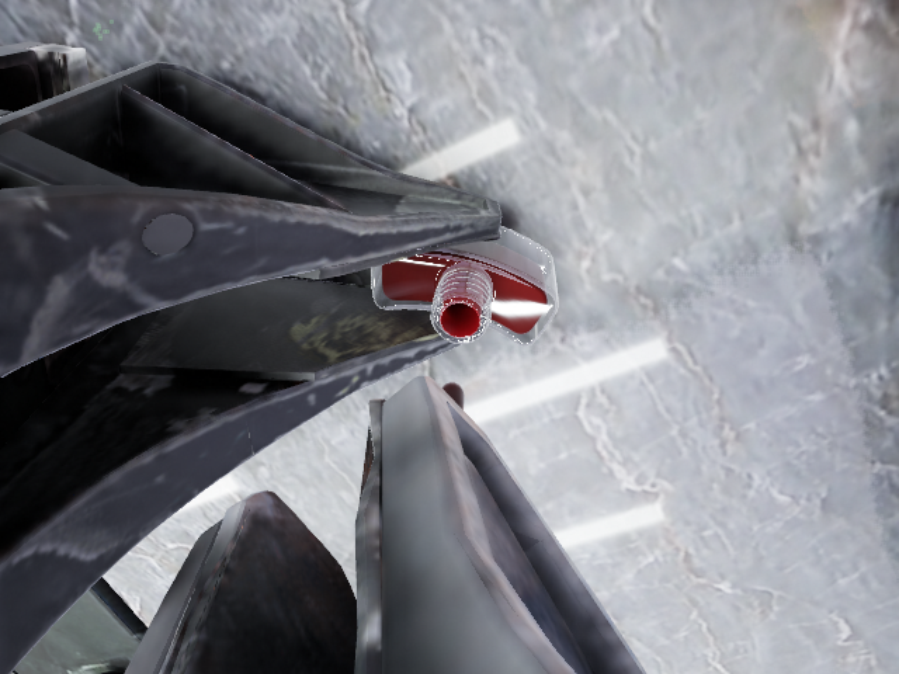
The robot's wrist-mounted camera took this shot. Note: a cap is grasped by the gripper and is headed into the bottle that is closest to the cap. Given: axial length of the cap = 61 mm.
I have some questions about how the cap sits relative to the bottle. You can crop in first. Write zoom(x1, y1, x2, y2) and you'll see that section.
zoom(350, 260, 540, 450)
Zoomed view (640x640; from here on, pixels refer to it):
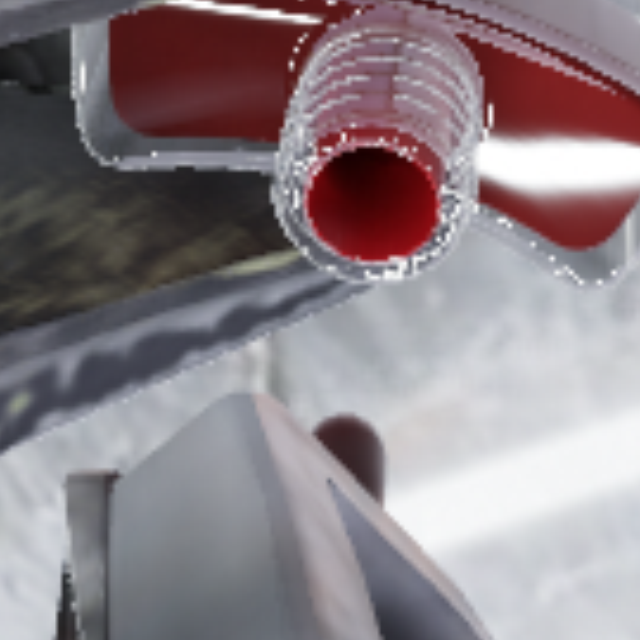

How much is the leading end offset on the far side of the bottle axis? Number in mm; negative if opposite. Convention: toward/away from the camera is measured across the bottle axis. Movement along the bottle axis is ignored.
-2.0

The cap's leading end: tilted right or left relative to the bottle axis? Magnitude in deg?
Can't tell exactly from this view: probably between 30 degrees left and 7 degrees right. A closer look or another angle would help.

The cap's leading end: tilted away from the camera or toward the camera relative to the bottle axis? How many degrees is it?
Hard to tell from this view: probably between 13 degrees toward and 24 degrees away. I'd look again from closer, or from another side.

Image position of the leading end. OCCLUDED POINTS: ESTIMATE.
[343, 442]

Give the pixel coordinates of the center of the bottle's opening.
[372, 205]

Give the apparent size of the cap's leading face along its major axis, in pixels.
85 px

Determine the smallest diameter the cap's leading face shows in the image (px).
71 px

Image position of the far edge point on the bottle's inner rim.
[364, 261]

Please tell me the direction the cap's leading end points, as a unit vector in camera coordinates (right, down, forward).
[-0.02, -0.46, 0.89]

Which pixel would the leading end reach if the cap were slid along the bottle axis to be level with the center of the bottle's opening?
[379, 174]
